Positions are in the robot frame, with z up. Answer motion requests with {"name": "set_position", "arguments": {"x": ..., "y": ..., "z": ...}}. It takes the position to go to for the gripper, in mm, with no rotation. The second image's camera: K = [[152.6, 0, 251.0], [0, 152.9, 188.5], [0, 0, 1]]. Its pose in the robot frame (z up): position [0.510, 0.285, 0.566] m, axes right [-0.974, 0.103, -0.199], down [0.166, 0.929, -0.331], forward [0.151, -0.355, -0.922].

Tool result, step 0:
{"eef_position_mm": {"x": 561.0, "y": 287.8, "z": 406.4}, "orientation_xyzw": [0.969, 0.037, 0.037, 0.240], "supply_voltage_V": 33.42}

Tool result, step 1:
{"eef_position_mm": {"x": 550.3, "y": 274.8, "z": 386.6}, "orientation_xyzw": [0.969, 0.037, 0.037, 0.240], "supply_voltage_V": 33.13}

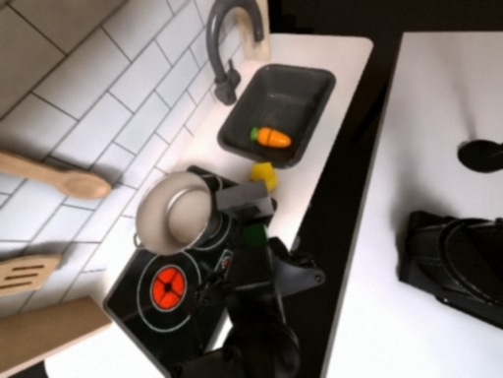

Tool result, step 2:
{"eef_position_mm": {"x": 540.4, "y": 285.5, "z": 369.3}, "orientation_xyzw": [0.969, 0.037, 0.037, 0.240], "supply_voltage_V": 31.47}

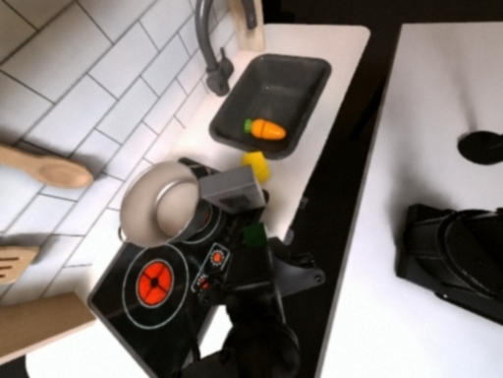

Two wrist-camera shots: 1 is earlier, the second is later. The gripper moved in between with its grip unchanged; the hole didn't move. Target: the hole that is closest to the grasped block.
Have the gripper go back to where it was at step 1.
{"name": "set_position", "arguments": {"x": 550.3, "y": 274.8, "z": 386.6}}
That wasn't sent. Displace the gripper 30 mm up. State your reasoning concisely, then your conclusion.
Now at {"x": 540.4, "y": 285.5, "z": 369.3}
Move by {"x": 0.0, "y": 0.0, "z": 30.0}
x: 540.4 + 0.0 = 540.4
y: 285.5 + 0.0 = 285.5
z: 369.3 + 30.0 = 399.3
Final answer: {"name": "set_position", "arguments": {"x": 540.4, "y": 285.5, "z": 399.3}}
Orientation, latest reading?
[0.969, 0.037, 0.037, 0.240]
